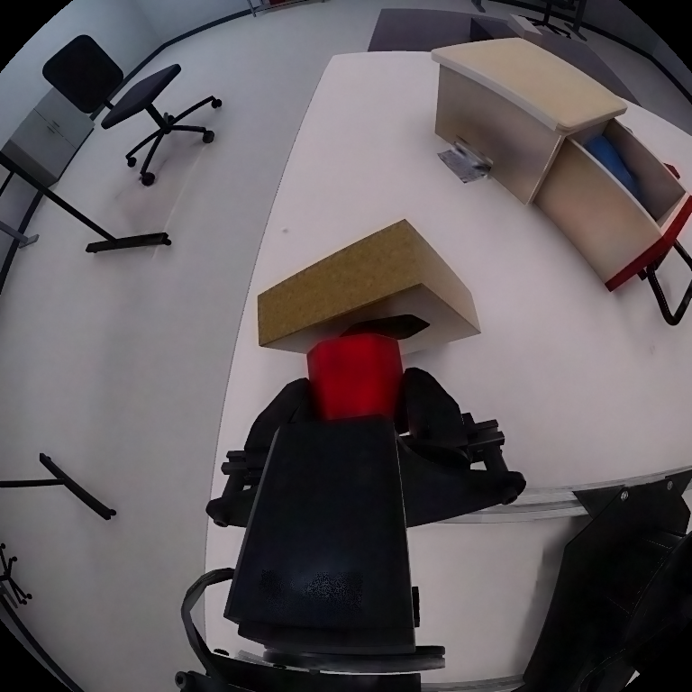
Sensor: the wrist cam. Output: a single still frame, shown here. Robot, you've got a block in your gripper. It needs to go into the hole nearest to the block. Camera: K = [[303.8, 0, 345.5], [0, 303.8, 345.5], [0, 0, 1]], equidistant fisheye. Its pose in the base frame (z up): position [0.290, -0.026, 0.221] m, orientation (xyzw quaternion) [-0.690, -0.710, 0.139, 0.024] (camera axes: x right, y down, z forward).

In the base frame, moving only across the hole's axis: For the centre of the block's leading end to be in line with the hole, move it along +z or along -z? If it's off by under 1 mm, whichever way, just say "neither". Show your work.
Move right ≈ 16.2 mm, along [-0.17, 0.98, -0.05]
Move farther from the camera ≈ 8.3 mm, along [0.01, -0.05, -1.00]
z: 16.2 × -0.05 + 8.3 × -1.0 = -9.1 mm
Final answer: -z

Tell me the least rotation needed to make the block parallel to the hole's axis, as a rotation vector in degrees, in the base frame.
[0, -2, 0]

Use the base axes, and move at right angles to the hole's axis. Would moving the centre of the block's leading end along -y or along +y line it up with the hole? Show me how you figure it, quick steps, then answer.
Move right ≈ 16.2 mm, along [-0.17, 0.98, -0.05]
Move farther from the camera ≈ 8.3 mm, along [0.01, -0.05, -1.00]
y: 16.2 × 0.98 + 8.3 × -0.05 = 15.5 mm
Final answer: +y

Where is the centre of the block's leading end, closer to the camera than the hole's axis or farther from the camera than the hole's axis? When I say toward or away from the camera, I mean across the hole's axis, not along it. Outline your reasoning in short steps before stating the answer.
Leading end at (351, 345), hole at (384, 331)
Gap along the axis ≈ 6.5 mm
Pushed straight in, it lands at (349, 331)
Its miss has a component of 5.0 px closer to the camera
Scale that way ≈ 0.6 px/mm
Offset = 5.0 / 0.6 = 8.3 mm
Final answer: Closer

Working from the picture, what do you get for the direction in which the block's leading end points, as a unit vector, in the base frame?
[-0.98, -0.17, 0.03]

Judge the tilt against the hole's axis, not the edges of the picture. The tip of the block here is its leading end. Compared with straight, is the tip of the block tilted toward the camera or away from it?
The tip is tilted 2° toward the camera.

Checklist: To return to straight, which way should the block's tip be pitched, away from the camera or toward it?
The tip should be pitched 2° away from the camera.

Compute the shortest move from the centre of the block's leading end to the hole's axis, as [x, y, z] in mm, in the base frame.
[-2.7, 15.6, -9.1]
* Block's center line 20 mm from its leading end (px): (357, 388)
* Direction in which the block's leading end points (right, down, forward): [-0.13, -0.97, 0.22]
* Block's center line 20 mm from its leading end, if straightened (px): (357, 388)
